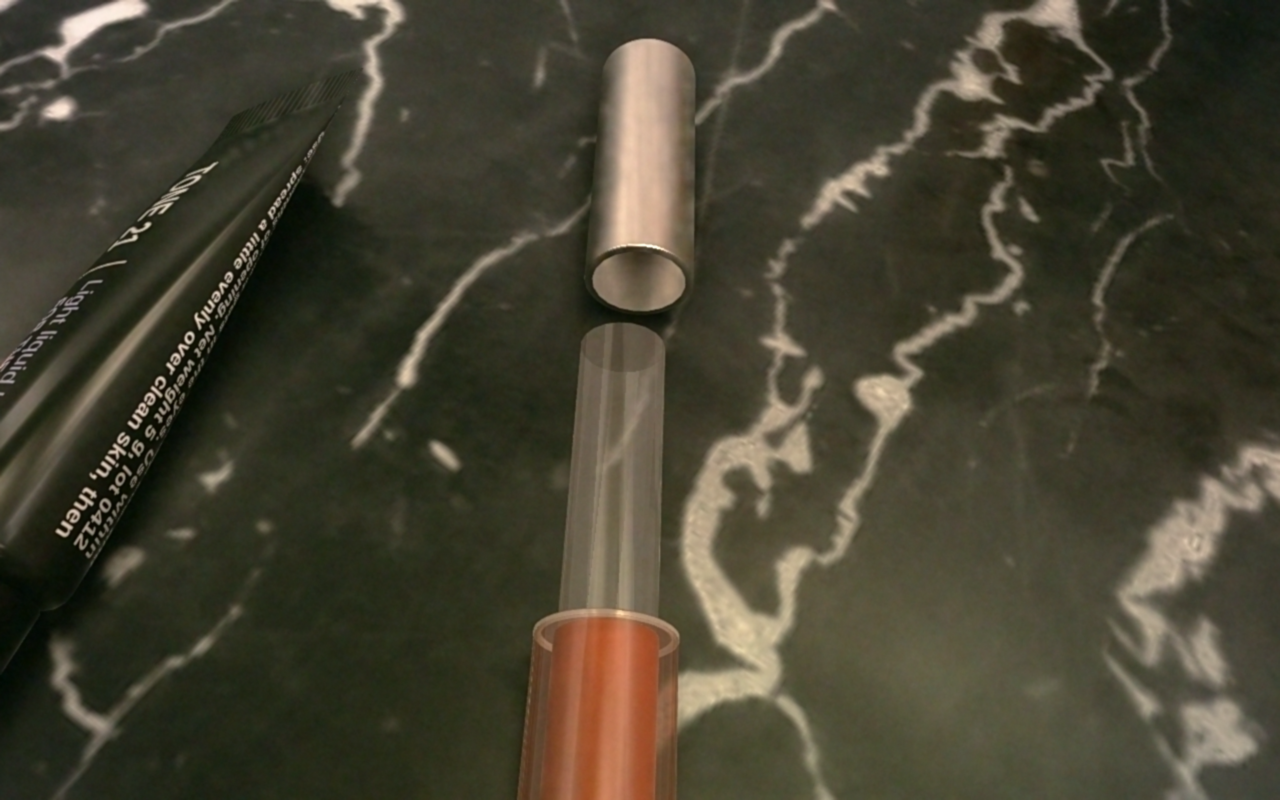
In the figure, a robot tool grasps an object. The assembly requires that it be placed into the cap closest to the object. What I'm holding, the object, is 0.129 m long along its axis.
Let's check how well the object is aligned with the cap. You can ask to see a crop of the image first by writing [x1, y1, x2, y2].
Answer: [360, 130, 850, 620]
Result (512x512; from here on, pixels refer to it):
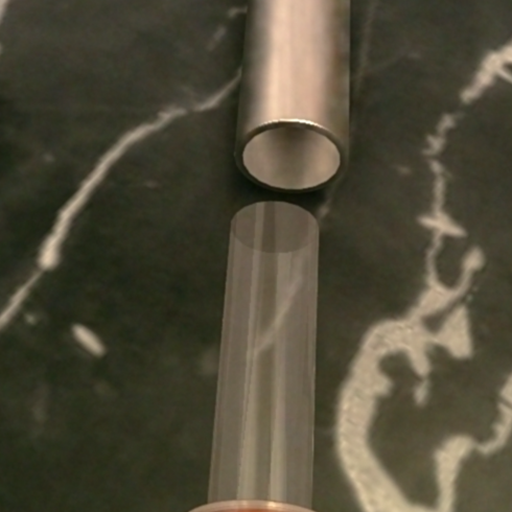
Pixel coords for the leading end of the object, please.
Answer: (274, 228)
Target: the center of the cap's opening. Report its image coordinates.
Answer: (291, 159)
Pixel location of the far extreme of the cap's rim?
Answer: (289, 188)
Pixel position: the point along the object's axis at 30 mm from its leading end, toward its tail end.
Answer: (260, 463)
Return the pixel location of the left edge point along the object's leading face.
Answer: (230, 225)
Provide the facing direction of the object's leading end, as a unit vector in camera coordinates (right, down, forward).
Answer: [0.04, -0.84, 0.54]
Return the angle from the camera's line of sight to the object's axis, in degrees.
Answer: 54°
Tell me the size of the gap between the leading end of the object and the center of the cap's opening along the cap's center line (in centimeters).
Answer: 0.90 cm
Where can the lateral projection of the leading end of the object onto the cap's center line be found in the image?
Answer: (288, 219)
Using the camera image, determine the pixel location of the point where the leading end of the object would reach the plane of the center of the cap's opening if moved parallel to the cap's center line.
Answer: (278, 168)
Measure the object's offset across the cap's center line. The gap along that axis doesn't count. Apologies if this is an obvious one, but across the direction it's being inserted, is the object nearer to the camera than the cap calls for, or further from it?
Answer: further
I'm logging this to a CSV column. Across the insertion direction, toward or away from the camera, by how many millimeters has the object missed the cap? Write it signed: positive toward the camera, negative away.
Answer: -1.9
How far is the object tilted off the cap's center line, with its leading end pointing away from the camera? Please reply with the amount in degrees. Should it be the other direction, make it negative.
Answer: 1
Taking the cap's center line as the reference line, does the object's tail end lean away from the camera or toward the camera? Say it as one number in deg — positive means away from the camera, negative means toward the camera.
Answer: -1
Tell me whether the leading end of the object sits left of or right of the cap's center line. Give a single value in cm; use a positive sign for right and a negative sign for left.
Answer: -0.16
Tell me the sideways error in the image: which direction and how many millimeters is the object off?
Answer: Left, 1.6 mm
